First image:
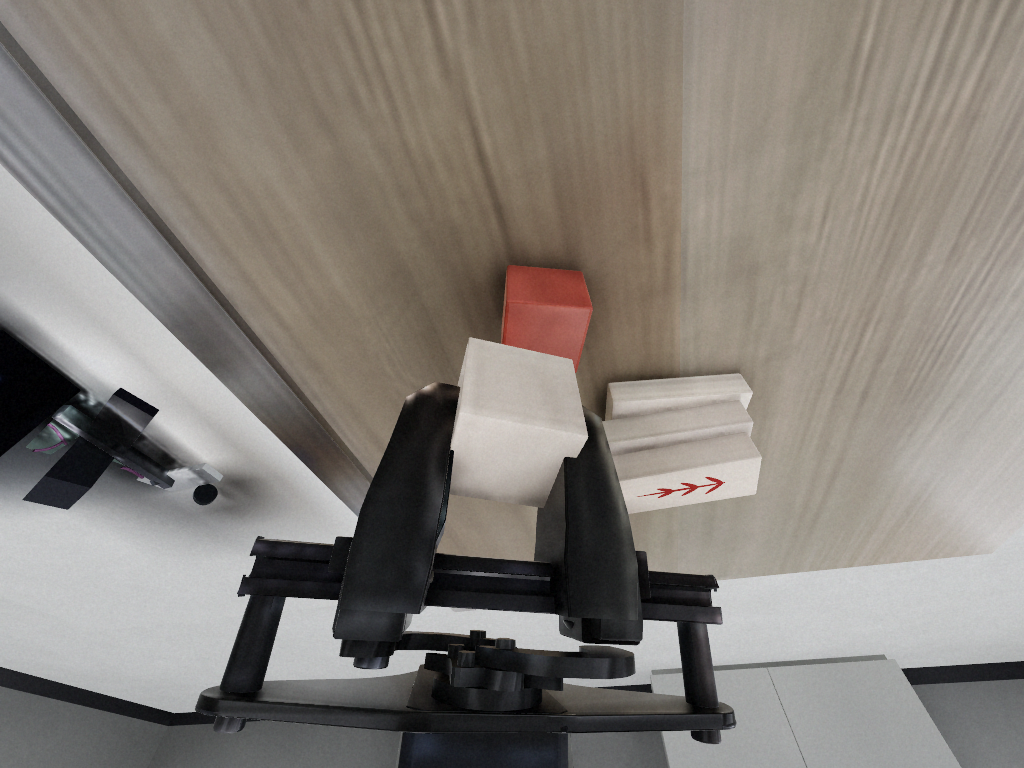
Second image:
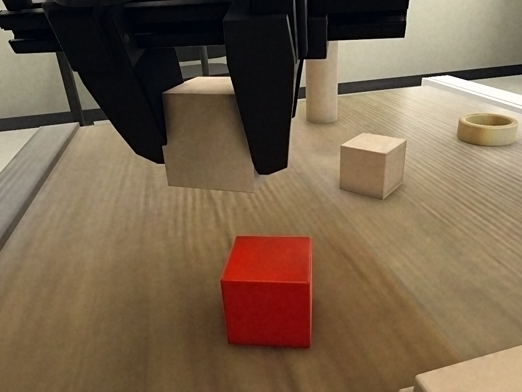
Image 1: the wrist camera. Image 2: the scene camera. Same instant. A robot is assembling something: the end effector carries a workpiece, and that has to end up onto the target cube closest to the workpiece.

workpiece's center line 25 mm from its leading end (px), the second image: (220,96)

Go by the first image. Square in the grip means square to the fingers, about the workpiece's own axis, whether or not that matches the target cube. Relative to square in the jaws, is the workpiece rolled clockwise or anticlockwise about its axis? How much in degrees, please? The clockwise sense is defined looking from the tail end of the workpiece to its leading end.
clockwise, 6 deg
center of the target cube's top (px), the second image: (268,256)
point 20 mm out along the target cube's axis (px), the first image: (547,377)
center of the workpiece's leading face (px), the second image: (227,172)
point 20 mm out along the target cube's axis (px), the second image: (265,205)
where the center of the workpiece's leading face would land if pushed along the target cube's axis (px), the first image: (509,329)

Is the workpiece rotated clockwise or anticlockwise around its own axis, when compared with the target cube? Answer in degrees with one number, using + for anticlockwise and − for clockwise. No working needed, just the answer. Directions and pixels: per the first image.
-10

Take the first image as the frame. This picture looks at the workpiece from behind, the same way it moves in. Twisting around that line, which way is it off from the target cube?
Clockwise.

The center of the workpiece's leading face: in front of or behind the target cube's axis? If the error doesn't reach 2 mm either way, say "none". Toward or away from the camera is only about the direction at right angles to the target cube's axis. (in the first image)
in front
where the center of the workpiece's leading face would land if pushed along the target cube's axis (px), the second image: (235,250)
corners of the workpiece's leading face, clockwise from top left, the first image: (469,336), (572,358), (540,429), (450,413)
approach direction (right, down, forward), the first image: [0.00, -0.66, 0.75]
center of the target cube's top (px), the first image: (544,340)

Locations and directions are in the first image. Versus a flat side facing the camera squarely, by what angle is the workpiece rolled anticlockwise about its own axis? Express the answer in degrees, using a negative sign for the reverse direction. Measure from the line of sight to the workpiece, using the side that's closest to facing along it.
-15
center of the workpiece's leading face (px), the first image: (508,387)
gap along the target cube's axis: 30.0 mm
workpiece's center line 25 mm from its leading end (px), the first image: (508,455)

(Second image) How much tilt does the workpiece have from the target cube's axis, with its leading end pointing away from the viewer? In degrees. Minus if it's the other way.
-1
